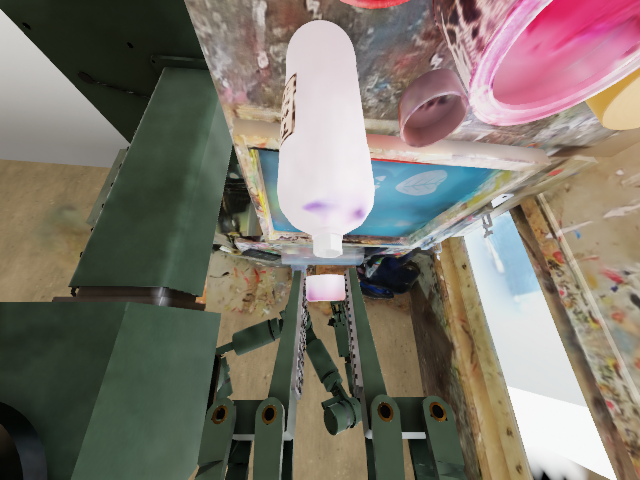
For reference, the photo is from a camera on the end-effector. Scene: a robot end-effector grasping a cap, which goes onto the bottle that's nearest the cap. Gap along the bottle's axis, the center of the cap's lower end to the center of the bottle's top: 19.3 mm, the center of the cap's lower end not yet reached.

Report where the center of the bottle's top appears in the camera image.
(328, 253)
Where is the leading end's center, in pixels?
(325, 277)
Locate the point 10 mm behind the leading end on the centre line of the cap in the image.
(325, 291)
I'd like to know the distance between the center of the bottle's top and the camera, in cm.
16.0 cm
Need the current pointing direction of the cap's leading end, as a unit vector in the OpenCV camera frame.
[-0.03, -0.95, 0.31]
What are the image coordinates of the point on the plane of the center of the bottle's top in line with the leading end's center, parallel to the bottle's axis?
(324, 251)
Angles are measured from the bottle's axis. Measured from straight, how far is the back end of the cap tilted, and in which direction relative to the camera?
4°, away from the camera
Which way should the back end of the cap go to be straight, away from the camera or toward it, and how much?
Toward the camera, 4 degrees.
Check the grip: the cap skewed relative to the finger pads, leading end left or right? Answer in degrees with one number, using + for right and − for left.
0
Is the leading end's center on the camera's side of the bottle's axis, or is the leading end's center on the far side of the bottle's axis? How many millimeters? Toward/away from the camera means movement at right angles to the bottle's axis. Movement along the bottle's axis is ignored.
Unclear from this view: somewhere between 8 mm to the camera's side and 3 mm to the far side. I'd look again from closer, or from another side.
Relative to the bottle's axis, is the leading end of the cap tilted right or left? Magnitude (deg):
1° left
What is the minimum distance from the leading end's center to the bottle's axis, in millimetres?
6
